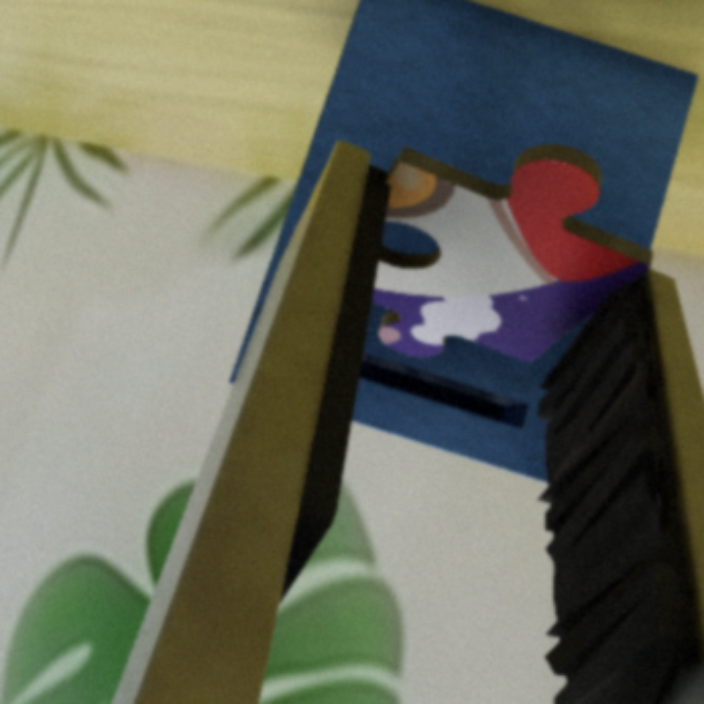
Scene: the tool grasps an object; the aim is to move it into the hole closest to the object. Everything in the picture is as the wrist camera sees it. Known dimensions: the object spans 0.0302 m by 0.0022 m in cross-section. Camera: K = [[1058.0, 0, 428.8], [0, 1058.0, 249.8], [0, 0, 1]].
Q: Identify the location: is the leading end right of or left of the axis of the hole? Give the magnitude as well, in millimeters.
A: 4.2 mm left
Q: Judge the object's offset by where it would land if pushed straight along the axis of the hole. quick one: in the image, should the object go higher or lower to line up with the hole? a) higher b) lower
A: b
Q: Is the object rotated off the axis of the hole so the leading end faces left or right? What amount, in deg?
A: 17.2° left
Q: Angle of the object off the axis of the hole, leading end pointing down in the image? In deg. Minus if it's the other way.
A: 17.8
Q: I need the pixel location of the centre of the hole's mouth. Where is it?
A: (425, 384)
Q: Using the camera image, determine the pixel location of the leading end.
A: (401, 345)
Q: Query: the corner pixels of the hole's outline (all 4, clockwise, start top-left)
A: (328, 340), (529, 404), (522, 428), (320, 365)
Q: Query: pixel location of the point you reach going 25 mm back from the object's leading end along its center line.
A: (472, 269)
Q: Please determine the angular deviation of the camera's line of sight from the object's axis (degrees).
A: 29.8
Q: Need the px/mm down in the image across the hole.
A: 6.7
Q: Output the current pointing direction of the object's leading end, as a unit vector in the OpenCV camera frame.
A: [-0.36, 0.44, 0.82]
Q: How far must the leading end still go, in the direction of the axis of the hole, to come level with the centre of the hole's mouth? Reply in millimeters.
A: Can't tell exactly from nearly end-on: probably 1 to 18 mm. A look from the side would help.
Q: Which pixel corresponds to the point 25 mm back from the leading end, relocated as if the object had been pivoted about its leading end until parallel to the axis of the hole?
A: (412, 331)
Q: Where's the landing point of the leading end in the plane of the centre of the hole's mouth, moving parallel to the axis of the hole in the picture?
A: (397, 351)
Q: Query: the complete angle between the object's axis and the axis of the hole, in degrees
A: 25.2
